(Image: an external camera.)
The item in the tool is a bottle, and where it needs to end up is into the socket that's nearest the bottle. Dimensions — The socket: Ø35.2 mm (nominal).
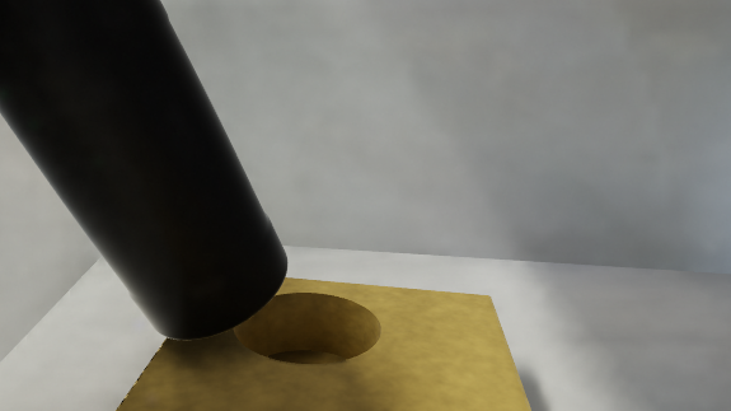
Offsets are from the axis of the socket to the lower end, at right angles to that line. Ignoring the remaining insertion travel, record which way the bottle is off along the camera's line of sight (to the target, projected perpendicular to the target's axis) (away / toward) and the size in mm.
Toward, 3 mm
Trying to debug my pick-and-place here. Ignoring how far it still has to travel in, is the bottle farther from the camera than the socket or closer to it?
Closer
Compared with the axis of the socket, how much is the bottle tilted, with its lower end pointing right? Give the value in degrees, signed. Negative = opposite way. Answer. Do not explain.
24.3
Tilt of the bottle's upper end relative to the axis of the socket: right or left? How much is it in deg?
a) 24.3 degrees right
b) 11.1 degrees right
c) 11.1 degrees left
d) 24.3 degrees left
d
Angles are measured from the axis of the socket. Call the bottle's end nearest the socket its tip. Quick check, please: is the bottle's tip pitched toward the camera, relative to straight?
No
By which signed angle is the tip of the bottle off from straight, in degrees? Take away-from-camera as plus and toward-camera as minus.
+11.4°
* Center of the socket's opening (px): (308, 324)
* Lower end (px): (223, 291)
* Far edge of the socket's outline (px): (305, 291)
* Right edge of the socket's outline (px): (380, 324)
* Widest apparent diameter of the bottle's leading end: 149 px
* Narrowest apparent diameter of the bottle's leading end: 75 px
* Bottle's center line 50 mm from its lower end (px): (100, 87)
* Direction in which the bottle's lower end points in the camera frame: [0.29, 0.79, 0.55]
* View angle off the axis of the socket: 60.7 degrees
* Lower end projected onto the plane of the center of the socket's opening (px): (223, 331)
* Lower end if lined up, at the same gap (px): (310, 286)
